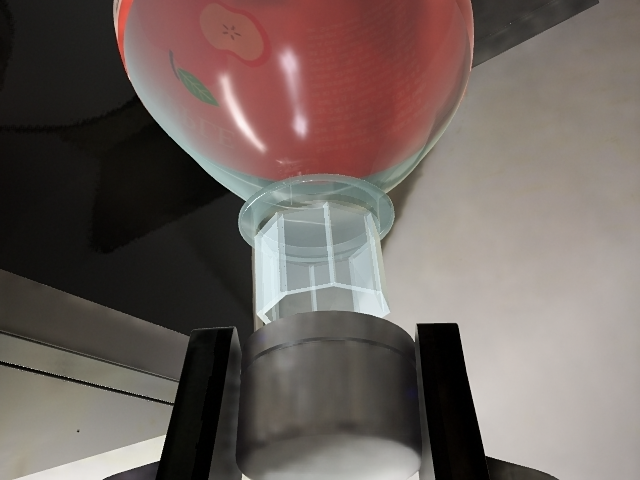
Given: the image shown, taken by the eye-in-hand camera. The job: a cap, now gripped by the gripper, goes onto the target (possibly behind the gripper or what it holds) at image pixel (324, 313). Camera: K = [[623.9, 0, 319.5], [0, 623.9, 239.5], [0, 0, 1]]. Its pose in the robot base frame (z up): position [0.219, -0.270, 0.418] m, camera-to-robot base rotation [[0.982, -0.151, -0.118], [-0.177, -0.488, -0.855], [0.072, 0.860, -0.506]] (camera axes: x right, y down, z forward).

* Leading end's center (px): (329, 355)
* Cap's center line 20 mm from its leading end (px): (331, 467)
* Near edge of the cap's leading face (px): (326, 308)
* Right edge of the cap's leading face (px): (416, 352)
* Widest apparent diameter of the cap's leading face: 174 px
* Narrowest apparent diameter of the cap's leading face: 84 px
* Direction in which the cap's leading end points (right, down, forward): [-0.01, -0.78, 0.63]
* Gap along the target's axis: 9.7 mm
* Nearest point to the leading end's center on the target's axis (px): (327, 361)
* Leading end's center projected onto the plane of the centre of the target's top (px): (325, 306)
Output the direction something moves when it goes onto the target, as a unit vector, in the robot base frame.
[0.00, 0.00, -1.00]
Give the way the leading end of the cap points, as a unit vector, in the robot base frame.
[0.03, -0.16, -0.99]
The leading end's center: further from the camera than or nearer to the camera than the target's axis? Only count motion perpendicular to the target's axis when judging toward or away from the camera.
Nearer
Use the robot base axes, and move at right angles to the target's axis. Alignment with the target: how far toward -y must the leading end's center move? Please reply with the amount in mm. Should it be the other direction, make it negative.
3.1
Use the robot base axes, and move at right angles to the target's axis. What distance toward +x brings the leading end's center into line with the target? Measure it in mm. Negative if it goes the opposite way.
-0.7
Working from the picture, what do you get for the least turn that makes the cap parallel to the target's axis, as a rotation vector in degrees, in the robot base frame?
[9, 2, 0]
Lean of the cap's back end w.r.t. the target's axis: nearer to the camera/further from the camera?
Nearer
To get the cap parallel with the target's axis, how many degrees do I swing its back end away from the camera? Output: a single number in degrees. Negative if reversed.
9
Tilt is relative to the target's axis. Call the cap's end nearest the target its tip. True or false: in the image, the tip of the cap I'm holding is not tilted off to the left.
True
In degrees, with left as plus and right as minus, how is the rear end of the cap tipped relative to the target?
+3°
